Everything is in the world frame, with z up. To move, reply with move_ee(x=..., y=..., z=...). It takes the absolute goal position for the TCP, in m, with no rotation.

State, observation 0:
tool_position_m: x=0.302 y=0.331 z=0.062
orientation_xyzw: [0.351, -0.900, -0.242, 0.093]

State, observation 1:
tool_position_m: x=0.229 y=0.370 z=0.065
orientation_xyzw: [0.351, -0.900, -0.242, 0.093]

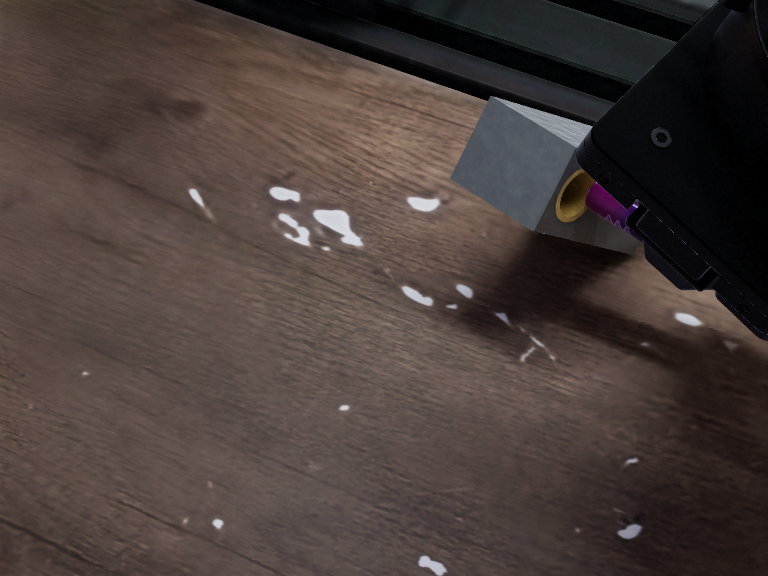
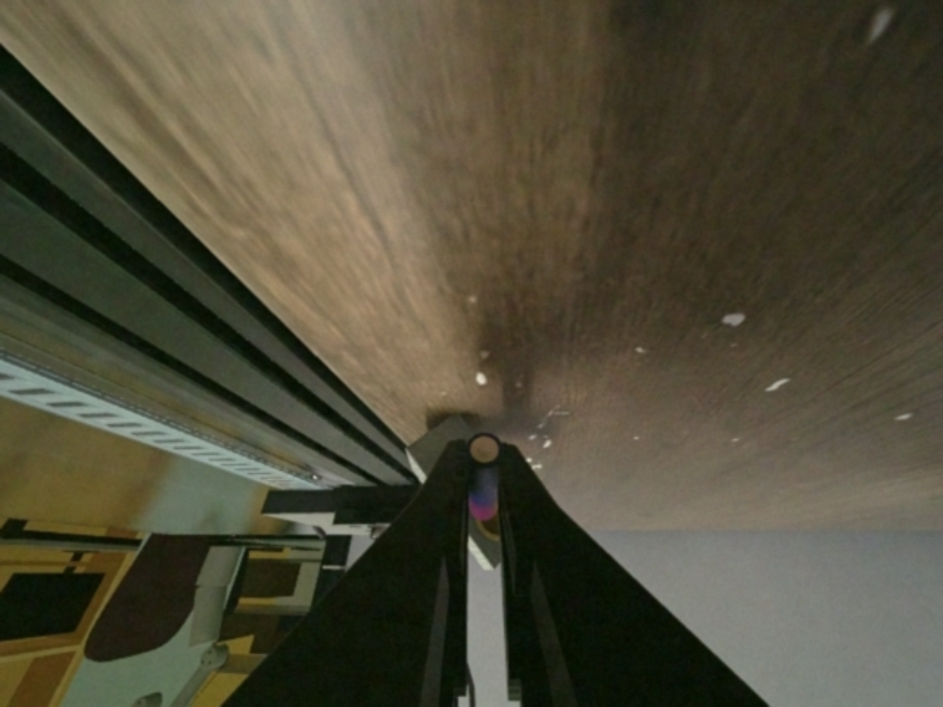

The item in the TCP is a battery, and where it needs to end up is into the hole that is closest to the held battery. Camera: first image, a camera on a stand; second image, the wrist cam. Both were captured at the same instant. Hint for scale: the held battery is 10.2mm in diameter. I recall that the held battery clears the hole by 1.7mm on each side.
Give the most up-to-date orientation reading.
[0.351, -0.900, -0.242, 0.093]

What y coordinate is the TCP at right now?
0.370
